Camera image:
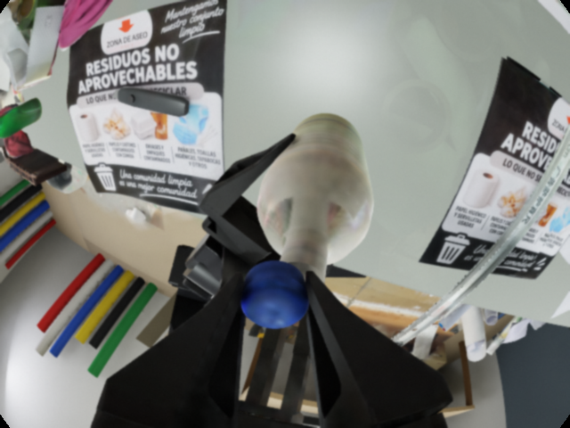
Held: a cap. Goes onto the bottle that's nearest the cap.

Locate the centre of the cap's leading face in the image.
(274, 286)
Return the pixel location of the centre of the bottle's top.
(299, 278)
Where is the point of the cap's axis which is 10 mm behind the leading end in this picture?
(274, 300)
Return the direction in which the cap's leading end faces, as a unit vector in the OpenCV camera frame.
[-0.04, -0.33, 0.94]
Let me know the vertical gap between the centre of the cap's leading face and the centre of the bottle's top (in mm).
8.9
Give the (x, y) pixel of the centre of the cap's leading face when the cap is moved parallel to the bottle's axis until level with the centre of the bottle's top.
(279, 272)
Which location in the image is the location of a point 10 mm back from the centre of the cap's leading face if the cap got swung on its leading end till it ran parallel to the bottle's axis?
(269, 304)
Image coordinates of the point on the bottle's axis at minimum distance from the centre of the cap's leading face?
(296, 293)
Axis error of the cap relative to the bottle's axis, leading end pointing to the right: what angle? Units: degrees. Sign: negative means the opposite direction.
-11
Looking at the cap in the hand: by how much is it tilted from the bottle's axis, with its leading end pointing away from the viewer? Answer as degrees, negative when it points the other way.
20
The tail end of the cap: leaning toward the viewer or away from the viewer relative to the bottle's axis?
Toward
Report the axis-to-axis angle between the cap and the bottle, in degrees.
23
